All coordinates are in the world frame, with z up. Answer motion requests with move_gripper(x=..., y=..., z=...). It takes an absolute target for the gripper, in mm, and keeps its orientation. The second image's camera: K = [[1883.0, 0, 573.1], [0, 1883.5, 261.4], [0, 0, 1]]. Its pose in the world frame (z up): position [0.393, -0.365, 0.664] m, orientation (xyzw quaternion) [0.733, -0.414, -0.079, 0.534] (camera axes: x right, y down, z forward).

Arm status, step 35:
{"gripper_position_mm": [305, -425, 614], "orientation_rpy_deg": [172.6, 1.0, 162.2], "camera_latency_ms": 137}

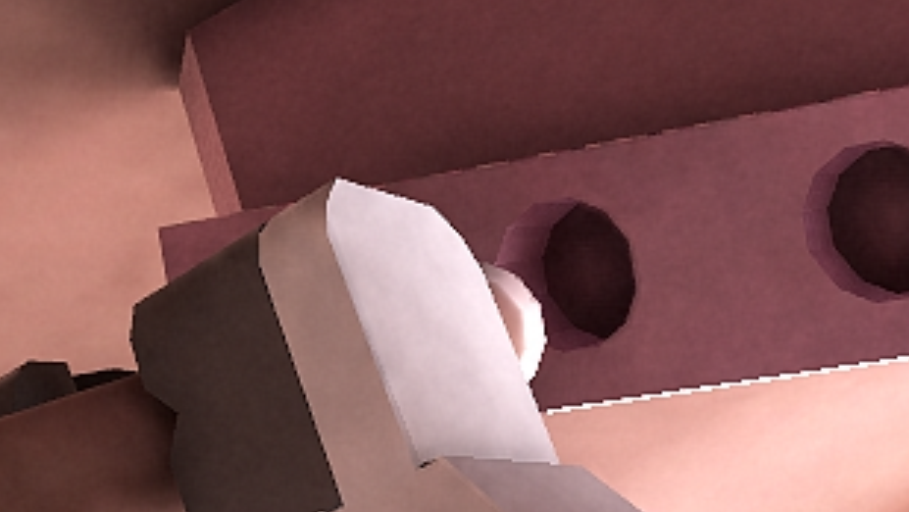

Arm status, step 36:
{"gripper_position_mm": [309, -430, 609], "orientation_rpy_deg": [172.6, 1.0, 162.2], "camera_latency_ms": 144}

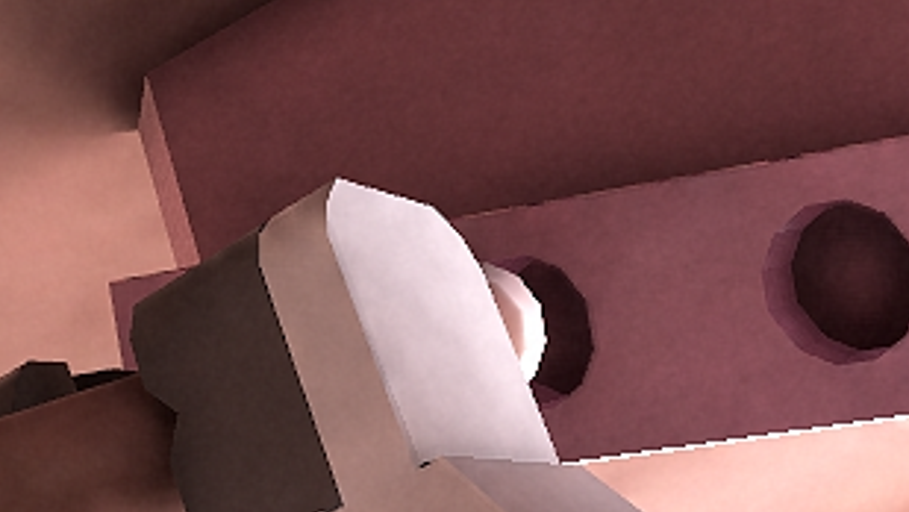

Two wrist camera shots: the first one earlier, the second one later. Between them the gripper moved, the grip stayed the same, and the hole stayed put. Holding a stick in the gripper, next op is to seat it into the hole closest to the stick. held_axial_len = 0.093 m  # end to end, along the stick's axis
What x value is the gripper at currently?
309

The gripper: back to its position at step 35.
move_gripper(x=305, y=-425, z=614)

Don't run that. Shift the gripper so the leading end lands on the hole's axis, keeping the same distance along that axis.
move_gripper(x=308, y=-430, z=610)
